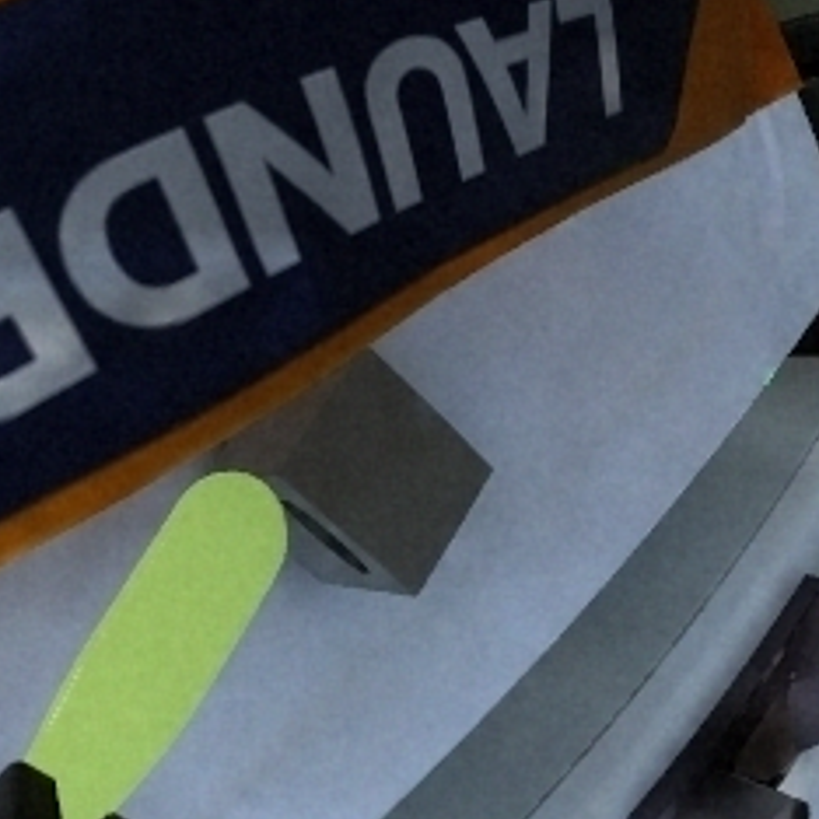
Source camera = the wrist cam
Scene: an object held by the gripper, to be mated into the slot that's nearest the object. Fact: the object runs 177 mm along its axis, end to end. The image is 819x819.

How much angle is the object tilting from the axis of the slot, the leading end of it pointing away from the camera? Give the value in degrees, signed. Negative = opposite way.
+3.0
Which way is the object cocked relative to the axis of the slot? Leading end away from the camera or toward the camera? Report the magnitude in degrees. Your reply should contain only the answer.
Away, 3.0 deg
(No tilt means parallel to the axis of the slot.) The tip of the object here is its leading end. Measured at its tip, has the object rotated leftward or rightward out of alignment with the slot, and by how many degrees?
Leftward, 1.5°
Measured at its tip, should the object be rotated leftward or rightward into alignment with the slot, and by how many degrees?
Rightward, 1.5°
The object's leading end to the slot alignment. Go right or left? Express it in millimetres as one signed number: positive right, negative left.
+14.9
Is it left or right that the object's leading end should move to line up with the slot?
Right
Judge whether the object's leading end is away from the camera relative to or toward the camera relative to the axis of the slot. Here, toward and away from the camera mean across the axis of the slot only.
Toward
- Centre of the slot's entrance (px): (325, 537)
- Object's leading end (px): (262, 483)
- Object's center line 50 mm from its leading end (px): (104, 725)
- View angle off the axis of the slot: 74.4 deg
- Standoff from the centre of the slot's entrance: 2.4 mm
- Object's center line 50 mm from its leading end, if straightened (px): (98, 720)
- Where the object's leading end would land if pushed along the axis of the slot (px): (270, 472)
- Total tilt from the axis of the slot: 3.4 deg
